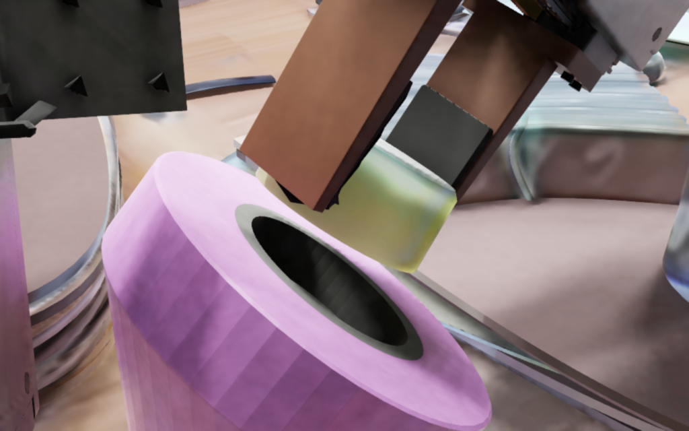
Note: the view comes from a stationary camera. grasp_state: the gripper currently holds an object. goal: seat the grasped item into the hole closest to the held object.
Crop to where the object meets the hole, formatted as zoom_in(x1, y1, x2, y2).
zoom_in(180, 110, 490, 420)
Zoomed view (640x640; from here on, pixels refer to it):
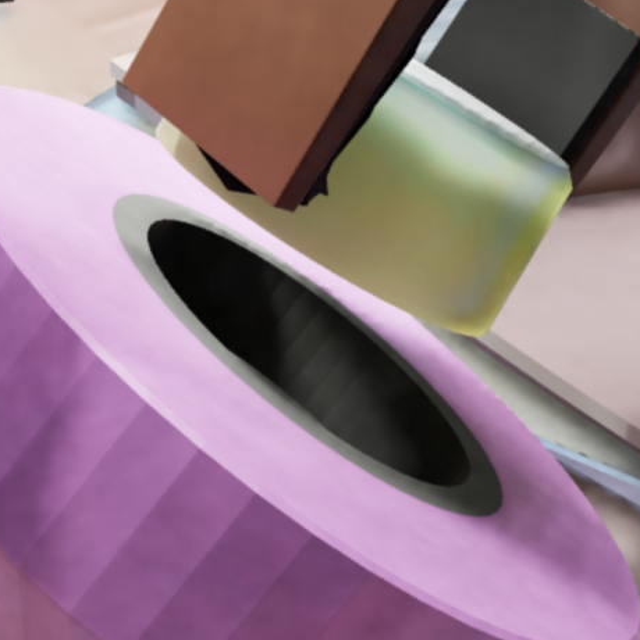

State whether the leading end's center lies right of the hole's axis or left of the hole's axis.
left

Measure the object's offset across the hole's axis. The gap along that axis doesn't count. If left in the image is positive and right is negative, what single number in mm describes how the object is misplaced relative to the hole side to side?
+8.2 mm

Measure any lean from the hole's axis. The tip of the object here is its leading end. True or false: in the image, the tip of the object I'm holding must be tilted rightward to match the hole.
False

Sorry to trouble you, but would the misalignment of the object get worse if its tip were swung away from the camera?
No

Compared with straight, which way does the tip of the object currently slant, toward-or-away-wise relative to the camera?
Toward the camera

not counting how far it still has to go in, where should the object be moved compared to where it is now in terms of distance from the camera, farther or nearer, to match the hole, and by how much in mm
nearer, 3.1 mm

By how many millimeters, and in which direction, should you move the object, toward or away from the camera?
3.1 mm toward the camera
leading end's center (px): (322, 228)
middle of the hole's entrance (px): (311, 348)
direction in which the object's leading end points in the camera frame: [-0.52, 0.84, 0.15]
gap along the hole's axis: 0.0123 m
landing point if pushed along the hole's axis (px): (264, 303)
